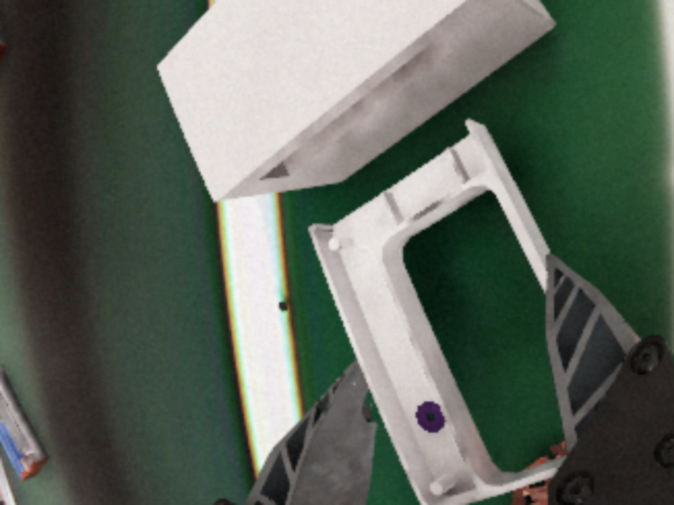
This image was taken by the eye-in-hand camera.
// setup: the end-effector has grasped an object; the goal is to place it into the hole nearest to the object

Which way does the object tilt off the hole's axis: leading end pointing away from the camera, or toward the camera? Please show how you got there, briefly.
If it were straight, the object would be seen about 80° from end-on
It's seen about 69° from end-on
Its tail end leans 80 - 69 = 11° toward the camera, so its leading end points away from the camera
=> Away

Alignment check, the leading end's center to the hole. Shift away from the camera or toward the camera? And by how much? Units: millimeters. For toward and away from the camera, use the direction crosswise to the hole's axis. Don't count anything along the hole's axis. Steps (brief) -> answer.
Leading end at (392, 180), hole at (351, 118)
Gap along the axis ≈ 19.2 mm
Pushed straight in, it lands at (362, 126)
Its miss has a component of 12.7 px away from the camera
Scale that way ≈ 0.97 px/mm
Offset = 12.7 / 0.97 = 13.1 mm
=> 13.1 mm toward

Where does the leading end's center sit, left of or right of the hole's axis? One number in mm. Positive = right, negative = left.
1.6

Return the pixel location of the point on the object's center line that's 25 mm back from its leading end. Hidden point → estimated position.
(424, 254)

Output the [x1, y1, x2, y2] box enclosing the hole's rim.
[258, 43, 454, 180]

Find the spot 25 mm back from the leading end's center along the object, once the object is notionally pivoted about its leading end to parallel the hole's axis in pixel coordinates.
(434, 252)
